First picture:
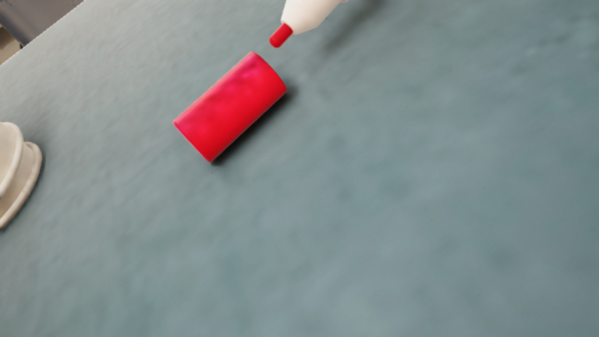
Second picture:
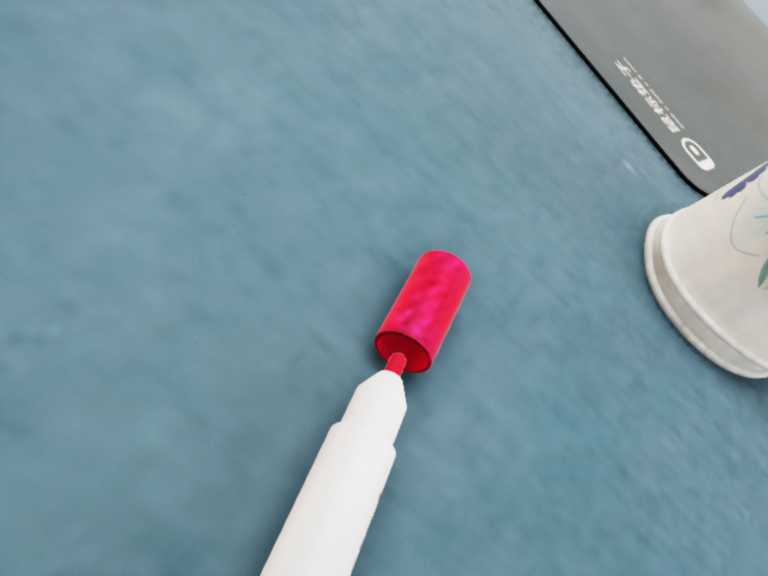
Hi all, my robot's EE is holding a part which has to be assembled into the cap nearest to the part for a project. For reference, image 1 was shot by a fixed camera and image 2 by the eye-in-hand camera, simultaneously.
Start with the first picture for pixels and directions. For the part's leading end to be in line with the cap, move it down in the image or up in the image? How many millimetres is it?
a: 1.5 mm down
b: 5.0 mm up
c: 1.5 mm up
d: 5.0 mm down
d
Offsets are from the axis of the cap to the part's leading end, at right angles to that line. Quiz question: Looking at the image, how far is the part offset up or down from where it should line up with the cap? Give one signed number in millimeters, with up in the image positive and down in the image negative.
+5.0 mm
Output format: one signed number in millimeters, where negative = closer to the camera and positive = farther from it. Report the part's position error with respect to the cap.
-4.1
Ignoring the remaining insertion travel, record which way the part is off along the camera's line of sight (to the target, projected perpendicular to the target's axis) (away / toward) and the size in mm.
Toward, 4.1 mm
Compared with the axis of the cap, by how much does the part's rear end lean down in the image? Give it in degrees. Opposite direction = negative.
-4.9
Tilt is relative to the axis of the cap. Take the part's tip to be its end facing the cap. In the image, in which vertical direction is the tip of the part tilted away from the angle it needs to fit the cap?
Down
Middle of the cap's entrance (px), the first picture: (269, 71)
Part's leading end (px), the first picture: (272, 45)
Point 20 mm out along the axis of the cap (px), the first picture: (318, 26)
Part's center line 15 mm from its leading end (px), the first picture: (306, 7)
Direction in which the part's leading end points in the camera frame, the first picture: [-0.66, 0.74, -0.10]
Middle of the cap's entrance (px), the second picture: (402, 353)
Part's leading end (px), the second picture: (400, 355)
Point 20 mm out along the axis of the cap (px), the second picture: (368, 419)
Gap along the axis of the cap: 5.0 mm
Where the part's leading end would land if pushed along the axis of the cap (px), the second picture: (408, 339)
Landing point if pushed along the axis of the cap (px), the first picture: (259, 56)
